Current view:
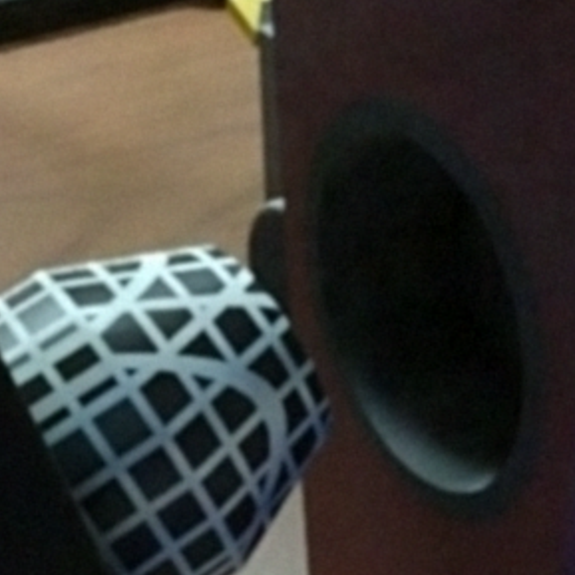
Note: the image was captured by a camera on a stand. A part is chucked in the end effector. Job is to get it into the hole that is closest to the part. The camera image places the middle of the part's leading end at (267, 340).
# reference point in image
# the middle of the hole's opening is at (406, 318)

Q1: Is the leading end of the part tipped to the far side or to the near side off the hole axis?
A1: Near side
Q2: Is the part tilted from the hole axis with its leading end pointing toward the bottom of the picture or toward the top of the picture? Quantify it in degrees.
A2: Up, 15.5 degrees
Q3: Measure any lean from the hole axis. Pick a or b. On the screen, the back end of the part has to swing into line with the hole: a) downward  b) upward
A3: b
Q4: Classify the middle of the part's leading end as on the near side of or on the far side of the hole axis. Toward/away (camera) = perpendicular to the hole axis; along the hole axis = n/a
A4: Near side
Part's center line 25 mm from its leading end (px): (78, 466)
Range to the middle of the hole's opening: 12.2 cm
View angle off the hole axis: 61.3 degrees
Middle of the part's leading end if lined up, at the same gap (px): (272, 362)
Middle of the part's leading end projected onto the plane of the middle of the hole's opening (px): (403, 298)
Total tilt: 17.1 degrees
